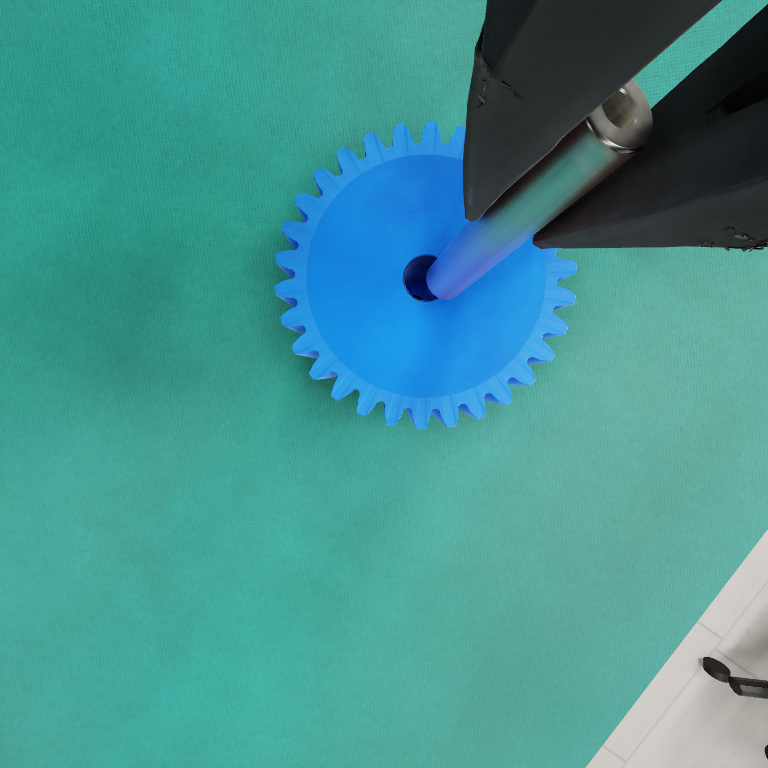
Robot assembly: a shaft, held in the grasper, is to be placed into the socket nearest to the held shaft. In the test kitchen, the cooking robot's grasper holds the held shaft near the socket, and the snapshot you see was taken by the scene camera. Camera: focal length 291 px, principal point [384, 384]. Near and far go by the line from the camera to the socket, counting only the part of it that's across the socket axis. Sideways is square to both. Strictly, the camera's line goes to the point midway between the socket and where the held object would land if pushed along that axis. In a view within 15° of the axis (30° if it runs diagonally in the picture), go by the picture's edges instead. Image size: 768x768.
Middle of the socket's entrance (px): [426, 278]
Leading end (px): [444, 281]
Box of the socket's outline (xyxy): [404, 256, 448, 300]
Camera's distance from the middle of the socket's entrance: 10.0 cm
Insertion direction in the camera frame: [0.00, -0.04, 1.00]
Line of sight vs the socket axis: 19°
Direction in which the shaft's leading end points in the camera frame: [-0.24, 0.09, 0.97]
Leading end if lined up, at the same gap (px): [427, 275]
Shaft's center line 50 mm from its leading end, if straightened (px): [520, 167]
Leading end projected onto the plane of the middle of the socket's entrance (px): [442, 284]

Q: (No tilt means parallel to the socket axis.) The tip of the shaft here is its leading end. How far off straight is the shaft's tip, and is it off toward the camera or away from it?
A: 13°, toward the camera

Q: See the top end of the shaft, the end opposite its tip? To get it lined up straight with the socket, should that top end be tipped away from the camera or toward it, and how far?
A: Toward the camera, 13 degrees.

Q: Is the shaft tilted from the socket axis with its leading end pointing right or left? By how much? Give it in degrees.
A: Left, 8°
